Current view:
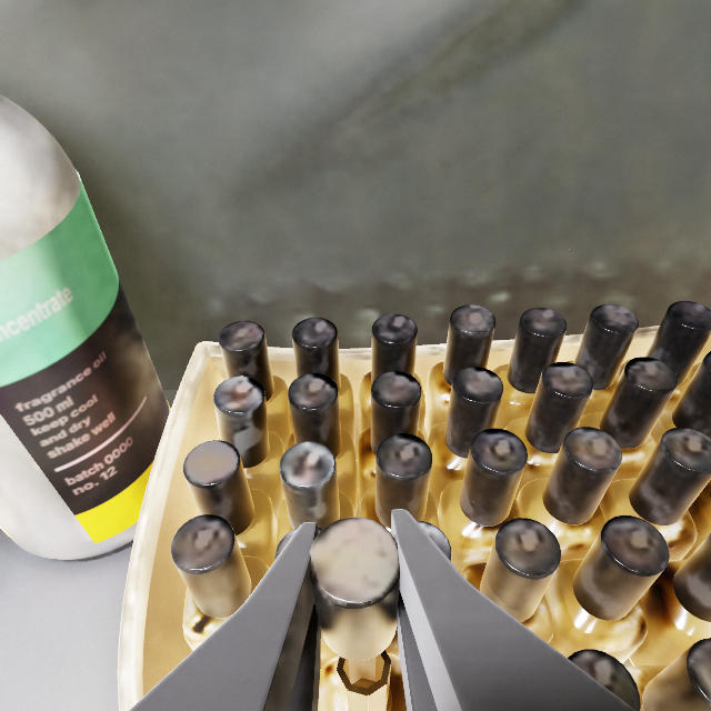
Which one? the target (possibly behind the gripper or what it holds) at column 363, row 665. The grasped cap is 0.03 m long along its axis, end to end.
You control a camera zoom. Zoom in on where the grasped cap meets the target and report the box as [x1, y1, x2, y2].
[240, 461, 490, 711]
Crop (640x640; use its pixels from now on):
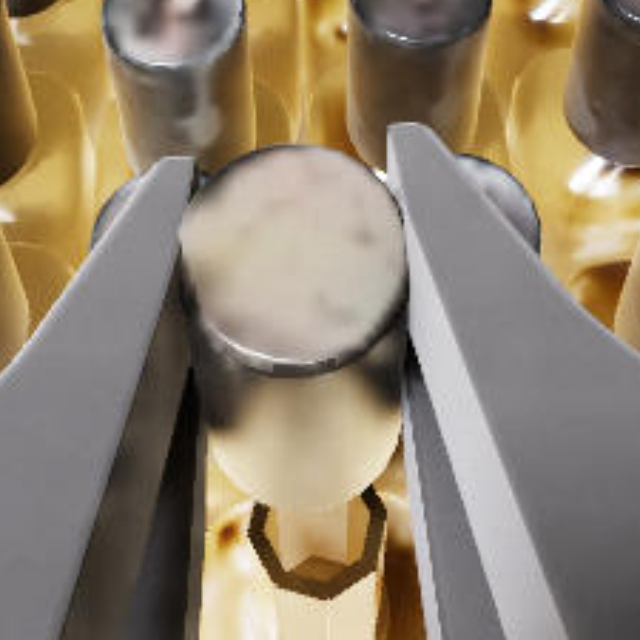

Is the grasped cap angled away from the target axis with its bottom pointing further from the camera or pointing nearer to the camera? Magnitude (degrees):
Further, 1°

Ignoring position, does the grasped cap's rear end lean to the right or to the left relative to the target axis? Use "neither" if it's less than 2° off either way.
neither

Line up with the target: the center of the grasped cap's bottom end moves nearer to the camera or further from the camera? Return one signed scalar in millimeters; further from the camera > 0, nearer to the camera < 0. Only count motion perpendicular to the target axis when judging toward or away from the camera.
-4.4

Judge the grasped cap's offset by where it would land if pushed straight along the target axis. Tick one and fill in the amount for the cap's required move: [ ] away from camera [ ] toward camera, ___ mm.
Toward camera, 4.4 mm

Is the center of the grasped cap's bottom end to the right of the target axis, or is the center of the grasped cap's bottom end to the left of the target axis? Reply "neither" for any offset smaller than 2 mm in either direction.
neither

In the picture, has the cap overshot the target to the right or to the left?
It has overshot to the left.

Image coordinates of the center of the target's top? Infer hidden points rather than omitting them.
(316, 522)

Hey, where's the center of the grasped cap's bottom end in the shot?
(303, 408)

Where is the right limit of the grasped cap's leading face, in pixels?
(402, 404)

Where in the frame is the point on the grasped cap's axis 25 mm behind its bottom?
(295, 277)

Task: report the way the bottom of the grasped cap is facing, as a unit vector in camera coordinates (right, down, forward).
[0.03, 0.69, 0.72]

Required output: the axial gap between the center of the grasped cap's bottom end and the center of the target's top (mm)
13.7 mm

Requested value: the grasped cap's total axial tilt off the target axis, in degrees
1°
